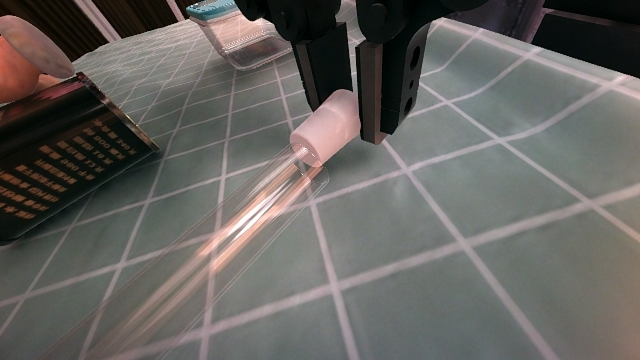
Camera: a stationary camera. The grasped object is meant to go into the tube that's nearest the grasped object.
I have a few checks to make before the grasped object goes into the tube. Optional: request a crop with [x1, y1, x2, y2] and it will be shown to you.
[240, 70, 380, 210]
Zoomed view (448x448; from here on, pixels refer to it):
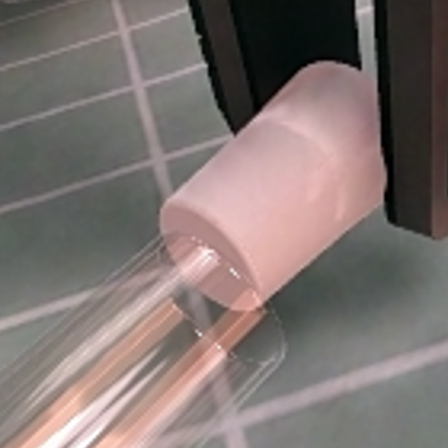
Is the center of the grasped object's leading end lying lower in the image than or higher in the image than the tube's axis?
higher
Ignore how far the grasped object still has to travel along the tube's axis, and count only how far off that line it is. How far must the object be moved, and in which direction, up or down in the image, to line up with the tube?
4.4 mm down
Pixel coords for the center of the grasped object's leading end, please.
(206, 261)
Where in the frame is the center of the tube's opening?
(218, 301)
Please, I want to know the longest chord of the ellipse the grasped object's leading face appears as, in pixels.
141 px
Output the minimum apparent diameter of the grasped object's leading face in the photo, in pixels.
61 px
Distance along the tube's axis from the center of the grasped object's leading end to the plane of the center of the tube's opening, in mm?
2.3 mm
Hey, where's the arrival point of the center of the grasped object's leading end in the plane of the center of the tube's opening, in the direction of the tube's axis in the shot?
(192, 273)
